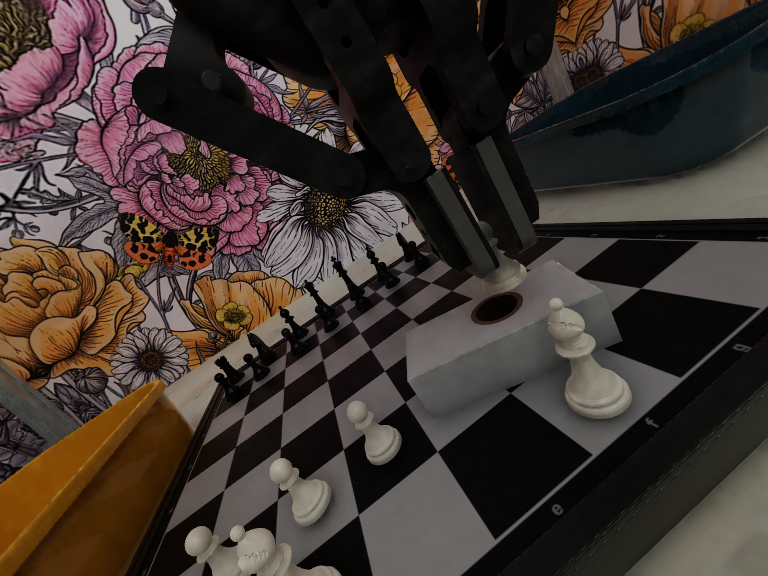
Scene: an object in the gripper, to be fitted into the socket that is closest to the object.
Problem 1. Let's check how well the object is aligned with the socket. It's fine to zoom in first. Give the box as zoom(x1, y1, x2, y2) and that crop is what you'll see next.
zoom(460, 220, 620, 380)
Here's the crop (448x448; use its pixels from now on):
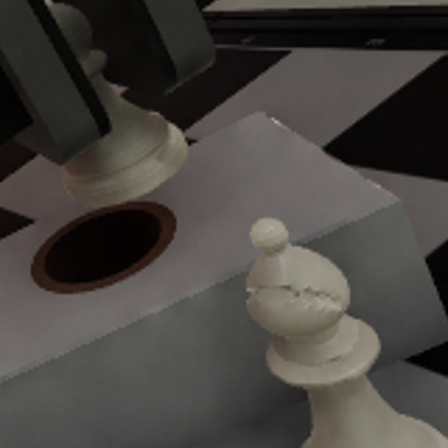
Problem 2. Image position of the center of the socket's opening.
(100, 245)
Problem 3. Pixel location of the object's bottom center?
(128, 173)
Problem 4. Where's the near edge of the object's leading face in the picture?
(144, 198)
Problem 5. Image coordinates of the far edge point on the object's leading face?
(115, 150)
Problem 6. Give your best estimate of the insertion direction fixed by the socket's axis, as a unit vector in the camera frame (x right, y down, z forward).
[0.52, 0.80, 0.29]
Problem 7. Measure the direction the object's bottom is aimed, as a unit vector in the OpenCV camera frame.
[0.53, 0.79, 0.30]
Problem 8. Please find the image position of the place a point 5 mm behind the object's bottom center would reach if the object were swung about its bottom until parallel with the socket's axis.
(113, 142)
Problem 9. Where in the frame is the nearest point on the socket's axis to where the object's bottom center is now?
(62, 172)
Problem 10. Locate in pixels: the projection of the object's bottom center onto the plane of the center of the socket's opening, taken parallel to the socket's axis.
(168, 253)
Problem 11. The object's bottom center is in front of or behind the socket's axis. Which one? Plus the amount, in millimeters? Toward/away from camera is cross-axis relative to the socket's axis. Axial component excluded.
9.3 mm in front
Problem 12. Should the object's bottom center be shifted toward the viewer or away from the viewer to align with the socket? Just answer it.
Away
